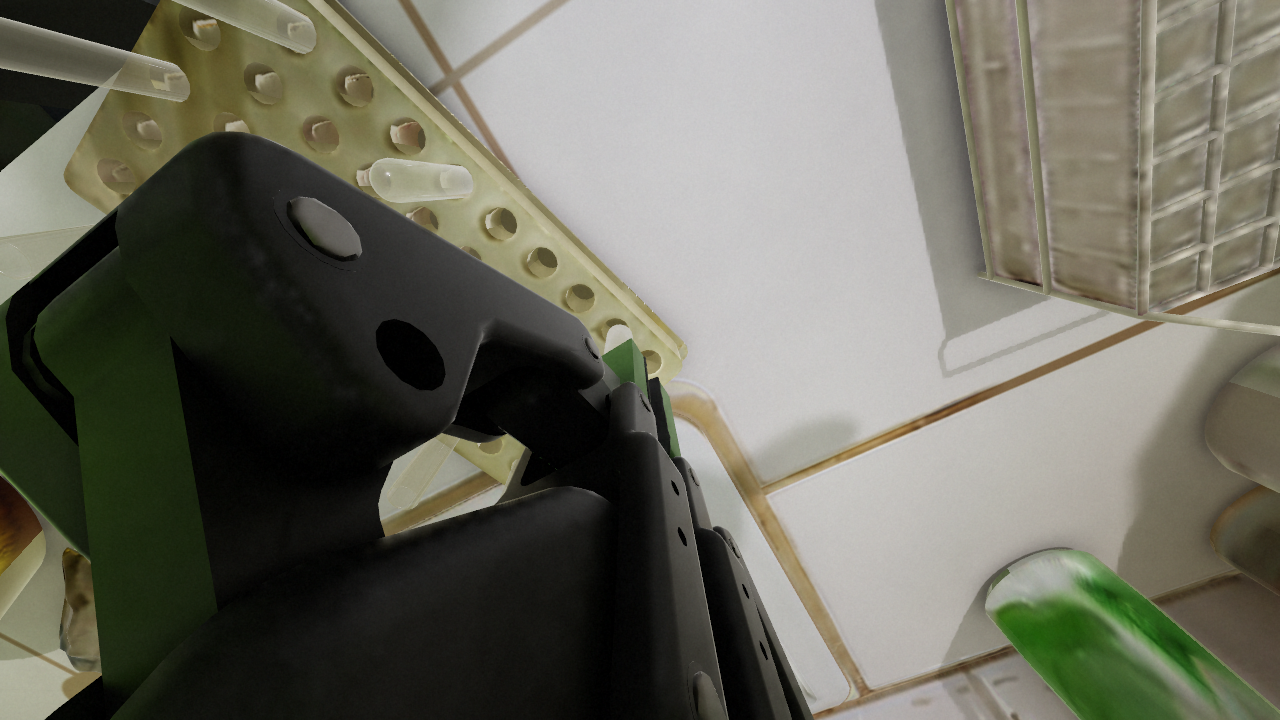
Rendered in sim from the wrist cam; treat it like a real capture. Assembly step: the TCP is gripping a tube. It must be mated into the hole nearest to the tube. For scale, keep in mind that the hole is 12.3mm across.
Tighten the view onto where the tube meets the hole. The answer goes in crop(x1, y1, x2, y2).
crop(550, 280, 650, 380)
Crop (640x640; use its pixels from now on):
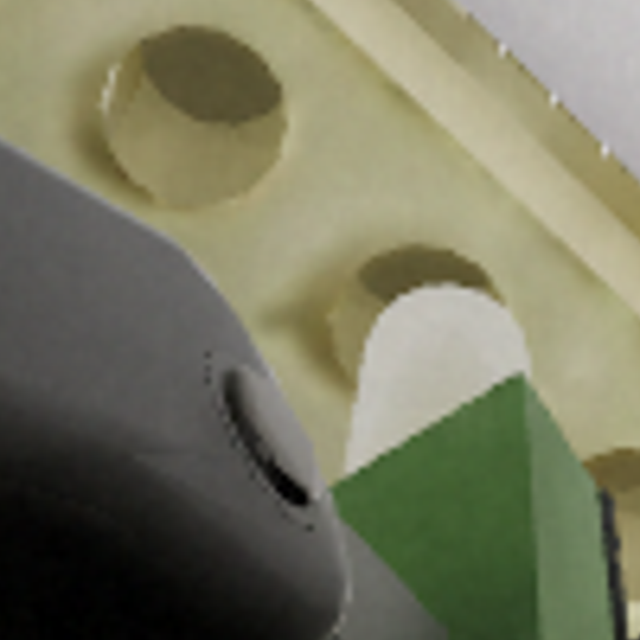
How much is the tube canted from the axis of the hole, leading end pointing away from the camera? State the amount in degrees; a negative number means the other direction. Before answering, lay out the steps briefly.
Leading end at (446, 361)
10 mm back along its center line: (441, 412)
If it were straight, that would be at (445, 413)
The difference has a component of 0.9 px nearer to the camera
At about 14.27 px/mm, that's 0.9 / 14.27 = 0.1 mm
Its back end leans asin(0.1 / 10) = 1° that way, so its leading end points further from the camera
Answer: 1
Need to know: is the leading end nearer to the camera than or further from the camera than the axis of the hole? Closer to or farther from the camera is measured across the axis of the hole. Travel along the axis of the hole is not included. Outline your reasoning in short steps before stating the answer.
Leading end at (446, 361), hole at (420, 329)
Gap along the axis ≈ 1.4 mm
Pushed straight in, it lands at (446, 354)
Its miss has a component of 23.6 px further from the camera
Scale that way ≈ 13.63 px/mm
Offset = 23.6 / 13.63 = 1.7 mm
Answer: further
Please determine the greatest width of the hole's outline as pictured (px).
176
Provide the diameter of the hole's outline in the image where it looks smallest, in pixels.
166
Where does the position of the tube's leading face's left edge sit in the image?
(363, 357)
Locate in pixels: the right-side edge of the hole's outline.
(510, 333)
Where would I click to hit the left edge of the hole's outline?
(330, 325)
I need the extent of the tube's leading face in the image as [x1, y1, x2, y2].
[365, 282, 527, 437]
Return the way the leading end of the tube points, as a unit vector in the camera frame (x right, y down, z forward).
[-0.02, -0.39, 0.92]
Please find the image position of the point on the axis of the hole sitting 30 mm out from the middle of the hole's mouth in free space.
(411, 500)
